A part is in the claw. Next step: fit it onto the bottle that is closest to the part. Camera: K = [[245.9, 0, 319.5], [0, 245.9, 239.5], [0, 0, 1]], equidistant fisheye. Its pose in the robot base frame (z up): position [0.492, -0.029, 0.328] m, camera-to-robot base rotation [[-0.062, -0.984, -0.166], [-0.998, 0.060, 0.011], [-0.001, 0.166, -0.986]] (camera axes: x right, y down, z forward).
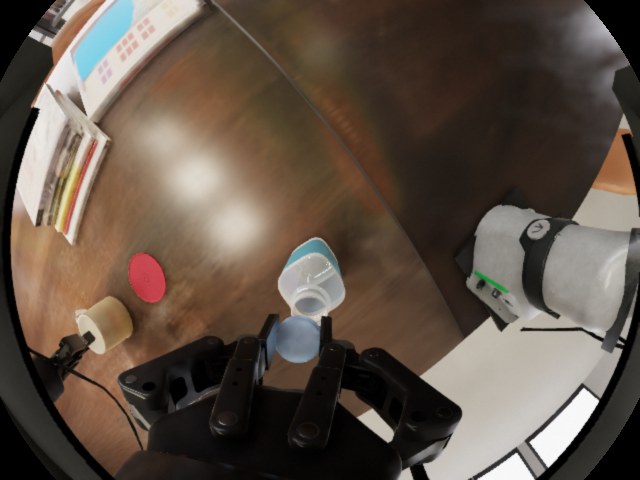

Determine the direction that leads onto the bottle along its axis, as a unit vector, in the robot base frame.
[0.00, 0.00, -1.00]

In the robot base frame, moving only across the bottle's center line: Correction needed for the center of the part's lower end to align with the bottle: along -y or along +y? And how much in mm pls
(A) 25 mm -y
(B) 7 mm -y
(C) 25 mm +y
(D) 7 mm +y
B

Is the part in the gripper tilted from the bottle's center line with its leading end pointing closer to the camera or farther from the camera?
farther

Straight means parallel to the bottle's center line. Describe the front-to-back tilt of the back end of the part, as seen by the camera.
Leaning toward the camera

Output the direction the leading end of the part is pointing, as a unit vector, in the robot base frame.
[-0.38, 0.02, -0.92]

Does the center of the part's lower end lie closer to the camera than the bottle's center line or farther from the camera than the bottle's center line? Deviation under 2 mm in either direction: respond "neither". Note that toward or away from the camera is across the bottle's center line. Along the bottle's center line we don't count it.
farther

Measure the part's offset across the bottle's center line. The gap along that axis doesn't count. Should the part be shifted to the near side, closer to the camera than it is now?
Yes
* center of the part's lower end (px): [299, 336]
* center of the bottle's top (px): [309, 313]
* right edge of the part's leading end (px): [321, 339]
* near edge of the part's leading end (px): [302, 315]
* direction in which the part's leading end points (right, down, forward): [0.00, 0.22, 0.97]
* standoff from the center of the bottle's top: 14 mm
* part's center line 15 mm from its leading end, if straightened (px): [297, 348]
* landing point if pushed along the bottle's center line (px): [300, 327]
